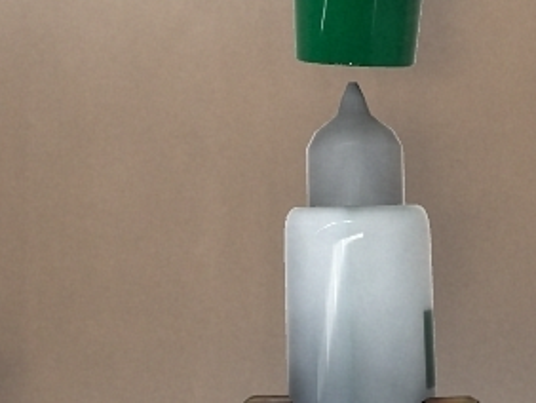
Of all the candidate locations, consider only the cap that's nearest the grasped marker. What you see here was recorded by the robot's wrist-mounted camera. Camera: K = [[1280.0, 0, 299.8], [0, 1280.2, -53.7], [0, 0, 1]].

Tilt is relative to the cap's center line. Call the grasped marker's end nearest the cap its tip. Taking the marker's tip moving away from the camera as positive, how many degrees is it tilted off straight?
9°
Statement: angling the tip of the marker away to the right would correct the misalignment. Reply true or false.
true
